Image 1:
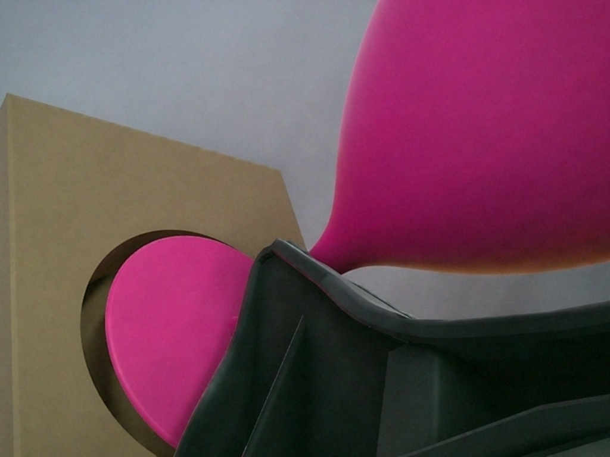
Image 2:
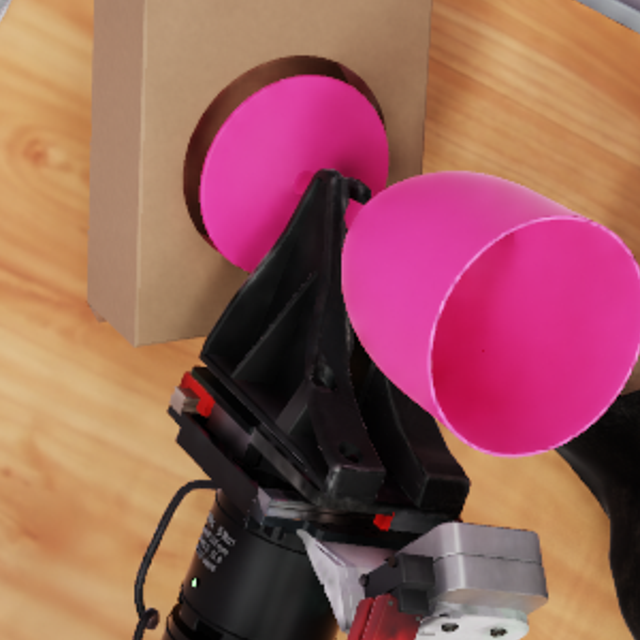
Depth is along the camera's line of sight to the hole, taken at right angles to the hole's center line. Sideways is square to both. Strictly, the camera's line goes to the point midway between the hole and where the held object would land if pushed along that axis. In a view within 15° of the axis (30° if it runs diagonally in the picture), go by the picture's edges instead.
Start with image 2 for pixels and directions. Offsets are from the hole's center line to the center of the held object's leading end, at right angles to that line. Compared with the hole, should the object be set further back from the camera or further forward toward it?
Further forward
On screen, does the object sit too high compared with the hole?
No
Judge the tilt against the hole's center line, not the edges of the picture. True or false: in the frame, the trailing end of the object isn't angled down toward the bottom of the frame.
True
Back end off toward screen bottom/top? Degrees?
Toward screen top, 3°
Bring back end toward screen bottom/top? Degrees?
Toward screen bottom, 3°
